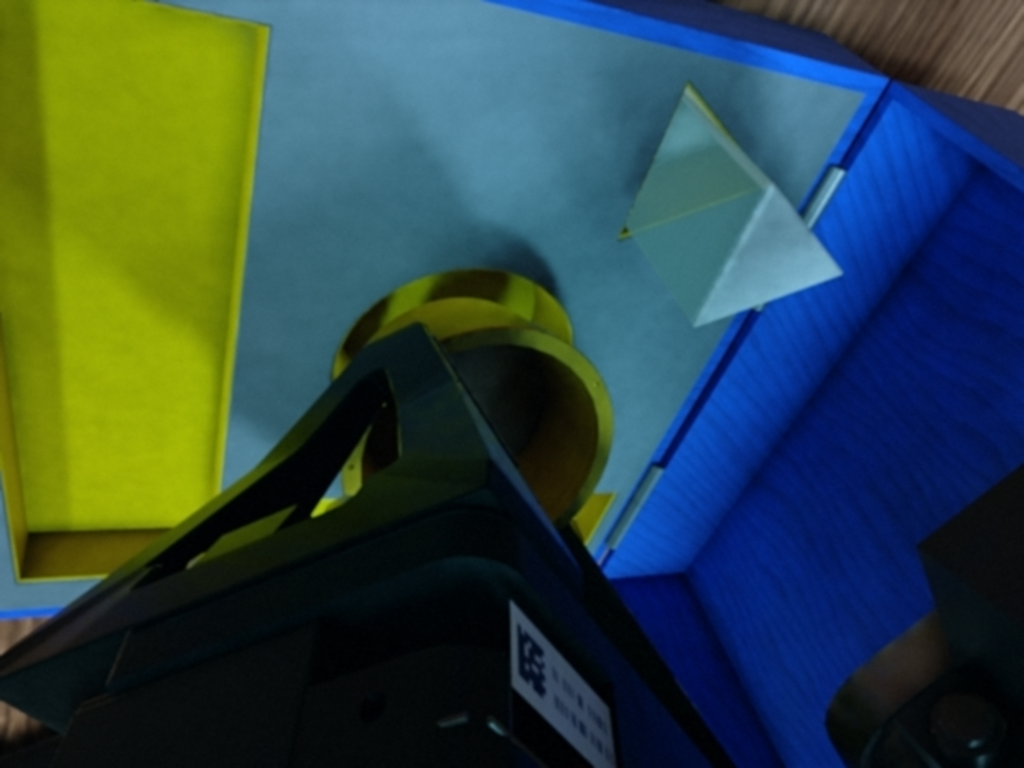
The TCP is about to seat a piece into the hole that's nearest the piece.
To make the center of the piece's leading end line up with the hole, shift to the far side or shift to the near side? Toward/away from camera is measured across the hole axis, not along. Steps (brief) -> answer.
Leading end at [450, 399], hole at [456, 370]
Gap along the axis ≈ 10.1 mm
Pushed straight in, it lands at [441, 370]
Its miss has a component of 5.6 px to the near side
Scale that way ≈ 2.97 px/mm
Offset = 5.6 / 2.97 = 1.9 mm
So: Far side
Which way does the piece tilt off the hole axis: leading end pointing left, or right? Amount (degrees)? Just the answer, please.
Left, 7°
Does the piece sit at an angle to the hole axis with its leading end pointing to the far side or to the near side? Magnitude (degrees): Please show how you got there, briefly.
If it were straight, the piece would be seen about 46° from end-on
It's seen about 32° from end-on
Its tail end leans 46 - 32 = 14° to the near side, so its leading end points to the far side
So: Far side, 14°
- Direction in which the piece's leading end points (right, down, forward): [-0.33, -0.44, 0.83]
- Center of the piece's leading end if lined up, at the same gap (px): [466, 400]
